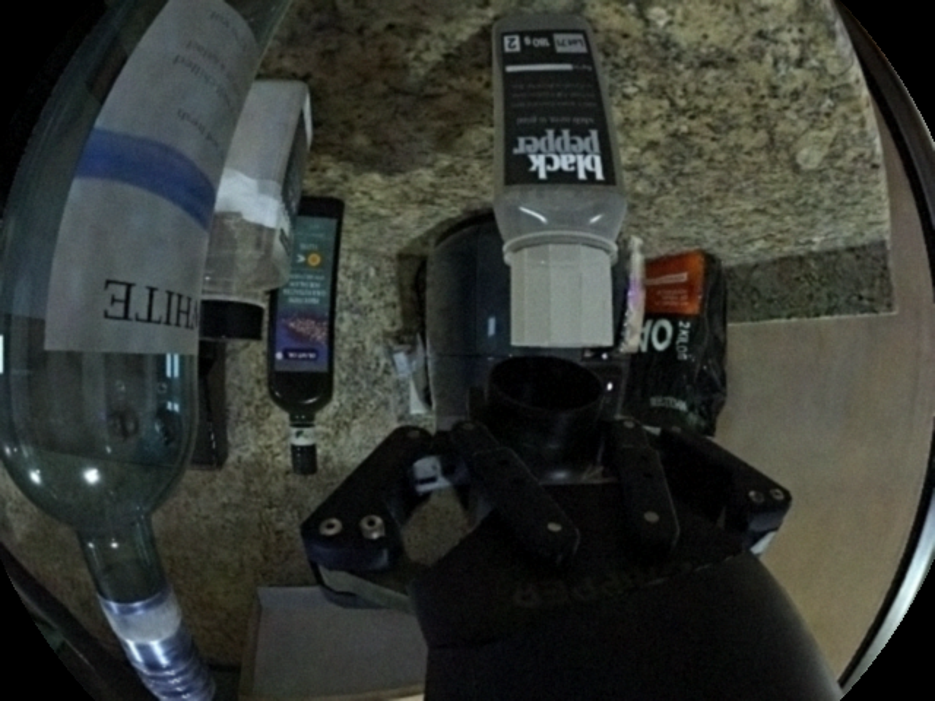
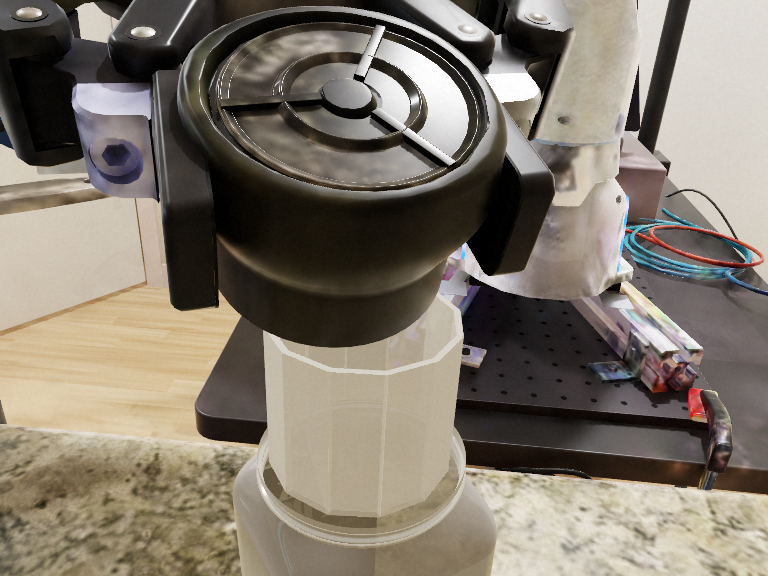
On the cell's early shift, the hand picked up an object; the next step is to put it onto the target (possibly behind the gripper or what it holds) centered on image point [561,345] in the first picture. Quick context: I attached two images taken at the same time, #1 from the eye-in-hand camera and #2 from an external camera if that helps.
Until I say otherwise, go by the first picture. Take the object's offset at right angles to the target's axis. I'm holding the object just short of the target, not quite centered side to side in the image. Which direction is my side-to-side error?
Leftward.
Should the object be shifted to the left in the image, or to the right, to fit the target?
It should be shifted to the right.
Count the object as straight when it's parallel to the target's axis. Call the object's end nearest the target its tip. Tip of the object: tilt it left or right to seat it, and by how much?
Left by 7°
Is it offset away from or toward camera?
Toward
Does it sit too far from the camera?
No.
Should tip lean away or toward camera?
away
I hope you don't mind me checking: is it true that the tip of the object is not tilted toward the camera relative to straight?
No
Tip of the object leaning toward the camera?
Yes
